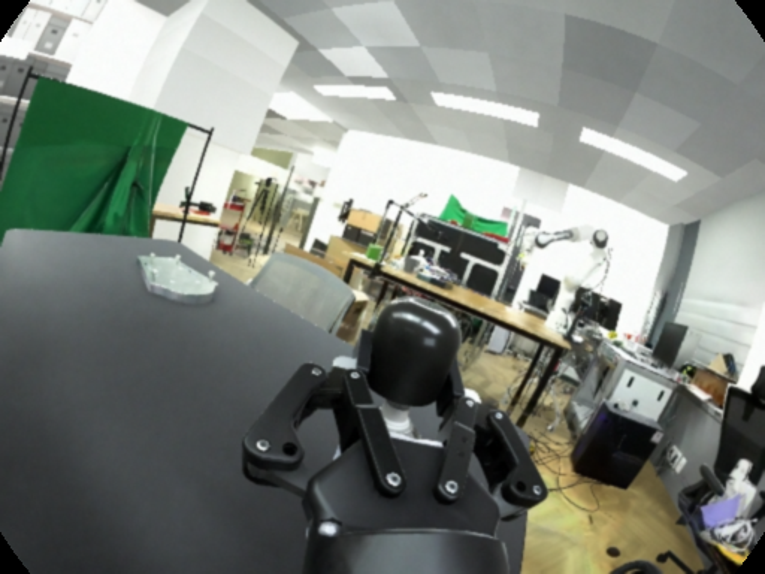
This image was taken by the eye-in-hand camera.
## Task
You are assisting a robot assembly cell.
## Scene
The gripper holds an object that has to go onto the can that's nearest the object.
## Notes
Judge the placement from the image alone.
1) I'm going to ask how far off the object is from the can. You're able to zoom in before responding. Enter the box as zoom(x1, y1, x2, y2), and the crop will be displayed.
zoom(310, 290, 460, 440)
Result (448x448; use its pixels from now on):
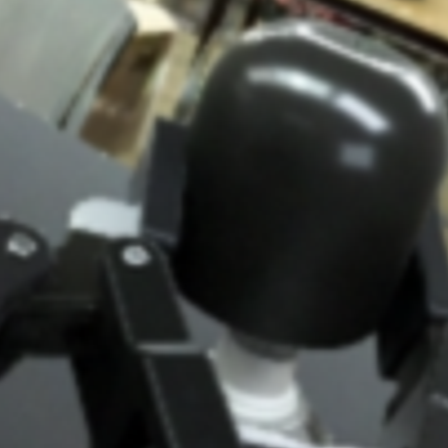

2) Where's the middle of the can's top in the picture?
(264, 338)

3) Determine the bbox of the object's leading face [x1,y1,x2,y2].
[146, 207, 380, 349]

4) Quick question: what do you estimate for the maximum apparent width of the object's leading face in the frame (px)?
247

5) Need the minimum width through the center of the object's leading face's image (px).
116

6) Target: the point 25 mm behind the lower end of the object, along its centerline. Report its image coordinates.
(307, 171)

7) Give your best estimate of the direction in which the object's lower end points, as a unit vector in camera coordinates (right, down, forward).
[-0.32, 0.92, 0.22]

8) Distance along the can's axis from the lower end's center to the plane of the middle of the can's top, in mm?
11.9 mm

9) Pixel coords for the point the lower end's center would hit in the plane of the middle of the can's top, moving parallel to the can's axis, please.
(246, 319)

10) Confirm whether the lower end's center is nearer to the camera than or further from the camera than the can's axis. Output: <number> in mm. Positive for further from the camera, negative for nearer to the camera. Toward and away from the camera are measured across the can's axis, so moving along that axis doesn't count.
5.0

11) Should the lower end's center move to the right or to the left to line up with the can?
Right

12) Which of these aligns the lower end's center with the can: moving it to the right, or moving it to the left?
Right

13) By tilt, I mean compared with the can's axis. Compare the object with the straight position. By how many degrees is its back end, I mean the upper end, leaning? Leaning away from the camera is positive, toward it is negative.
-3°

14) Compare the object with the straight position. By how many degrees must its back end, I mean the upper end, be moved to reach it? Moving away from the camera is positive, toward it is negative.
+3°
